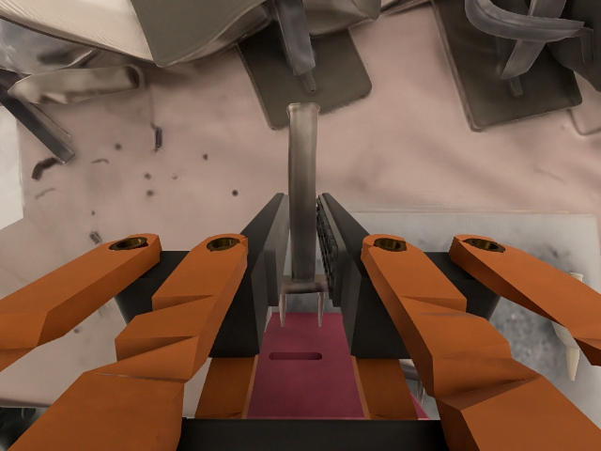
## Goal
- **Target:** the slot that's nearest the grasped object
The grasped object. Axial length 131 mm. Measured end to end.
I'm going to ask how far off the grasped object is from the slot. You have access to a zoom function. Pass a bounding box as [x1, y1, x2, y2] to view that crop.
[150, 190, 370, 410]
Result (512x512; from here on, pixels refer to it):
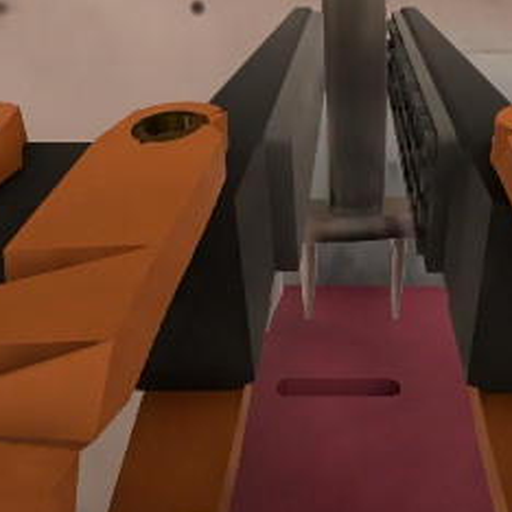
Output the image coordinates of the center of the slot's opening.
(338, 387)
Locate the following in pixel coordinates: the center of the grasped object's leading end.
(351, 317)
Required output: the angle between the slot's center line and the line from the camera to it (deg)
59°
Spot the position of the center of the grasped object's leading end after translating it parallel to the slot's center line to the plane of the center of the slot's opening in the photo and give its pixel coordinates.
(351, 353)
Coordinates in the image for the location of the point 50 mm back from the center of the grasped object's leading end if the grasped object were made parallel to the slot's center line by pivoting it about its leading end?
(352, 138)
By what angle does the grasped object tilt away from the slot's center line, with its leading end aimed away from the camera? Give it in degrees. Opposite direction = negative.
15
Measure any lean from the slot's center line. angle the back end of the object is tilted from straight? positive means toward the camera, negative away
+15°
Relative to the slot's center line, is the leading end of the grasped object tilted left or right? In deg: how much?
Right, 1°
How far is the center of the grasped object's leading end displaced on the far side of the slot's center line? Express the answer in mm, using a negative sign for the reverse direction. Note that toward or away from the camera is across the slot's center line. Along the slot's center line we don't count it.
15.4
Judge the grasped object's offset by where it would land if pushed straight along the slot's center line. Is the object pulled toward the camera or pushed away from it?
pushed
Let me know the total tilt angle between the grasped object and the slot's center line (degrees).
15°
